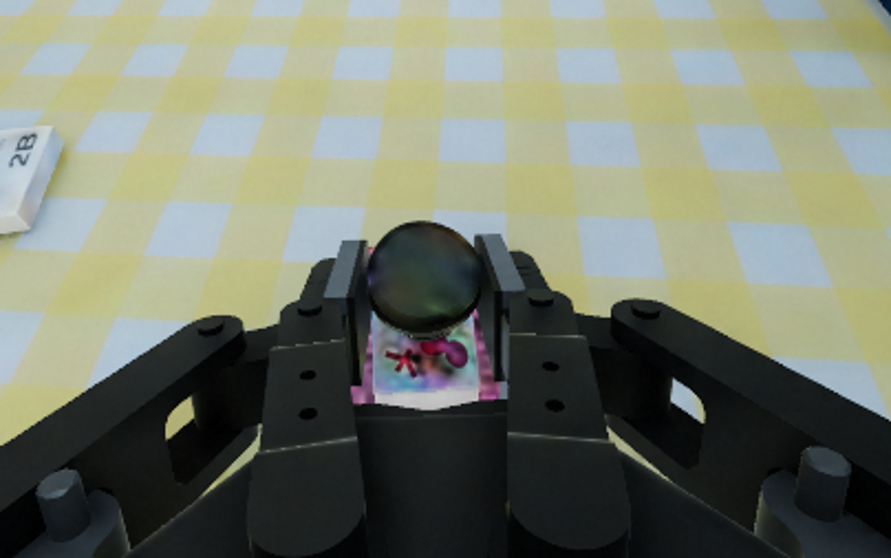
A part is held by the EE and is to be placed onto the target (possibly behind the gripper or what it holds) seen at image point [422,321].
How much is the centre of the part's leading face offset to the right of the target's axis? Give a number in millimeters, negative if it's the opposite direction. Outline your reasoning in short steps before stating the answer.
Lower end at (422, 307), target at (422, 321)
Gap along the axis ≈ 5.4 mm
Pushed straight on, it lands at (423, 316)
Its miss has a component of 0.7 px to the right
Scale that way ≈ 3.35 px/mm
Offset = 0.7 / 3.35 = 0.2 mm
So: 0.2
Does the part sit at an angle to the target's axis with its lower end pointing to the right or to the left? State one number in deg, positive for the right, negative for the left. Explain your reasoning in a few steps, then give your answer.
Lower end at (422, 307)
20 mm back along its center line: (421, 281)
If it were straight, that would be at (421, 269)
The difference has a component of 0.1 px to the right
At about 3.78 px/mm, that's 0.1 / 3.78 = 0.0 mm
Its top leans asin(0.0 / 20) = 0° that way
So: 0
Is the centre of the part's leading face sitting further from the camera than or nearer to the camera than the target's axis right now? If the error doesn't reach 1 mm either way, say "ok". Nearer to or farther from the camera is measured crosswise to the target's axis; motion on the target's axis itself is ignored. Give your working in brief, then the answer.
Lower end at (422, 307), target at (422, 321)
Gap along the axis ≈ 5.4 mm
Pushed straight on, it lands at (423, 316)
Its miss has a component of 5.5 px further from the camera
Scale that way ≈ 2.98 px/mm
Offset = 5.5 / 2.98 = 1.8 mm
So: Further
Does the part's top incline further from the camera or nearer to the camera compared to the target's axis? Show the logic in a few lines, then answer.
If it were straight, the part would be seen about 30° from end-on
It's seen about 19° from end-on
Its top leans 30 - 19 = 11° nearer to the camera, so its lower end points further from the camera
So: Nearer
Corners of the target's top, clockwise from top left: (371, 265), (465, 260), (482, 387), (372, 393)
